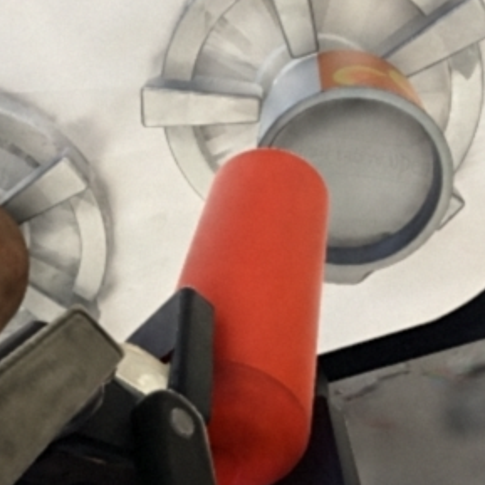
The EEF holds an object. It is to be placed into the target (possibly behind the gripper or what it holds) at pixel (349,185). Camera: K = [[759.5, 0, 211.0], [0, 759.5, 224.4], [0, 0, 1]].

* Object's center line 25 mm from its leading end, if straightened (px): (268, 237)
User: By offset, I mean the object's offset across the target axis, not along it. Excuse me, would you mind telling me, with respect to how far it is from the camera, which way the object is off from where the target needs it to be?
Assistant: Too near the camera
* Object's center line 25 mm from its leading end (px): (258, 249)
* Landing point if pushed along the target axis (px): (270, 158)
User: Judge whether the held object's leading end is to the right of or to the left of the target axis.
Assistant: Left
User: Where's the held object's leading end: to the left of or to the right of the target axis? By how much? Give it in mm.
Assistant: Left, 25 mm
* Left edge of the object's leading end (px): (211, 200)
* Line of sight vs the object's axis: 33°
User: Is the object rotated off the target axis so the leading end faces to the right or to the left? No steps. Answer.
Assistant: Right
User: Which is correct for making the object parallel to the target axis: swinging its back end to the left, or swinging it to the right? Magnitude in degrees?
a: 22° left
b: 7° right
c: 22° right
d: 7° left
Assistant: b
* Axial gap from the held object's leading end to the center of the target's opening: 31 mm
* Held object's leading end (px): (269, 198)
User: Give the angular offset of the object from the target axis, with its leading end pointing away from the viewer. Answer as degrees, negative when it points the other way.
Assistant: -8
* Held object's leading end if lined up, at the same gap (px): (359, 227)
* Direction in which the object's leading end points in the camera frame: [0.18, -0.56, 0.81]
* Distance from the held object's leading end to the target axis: 28 mm
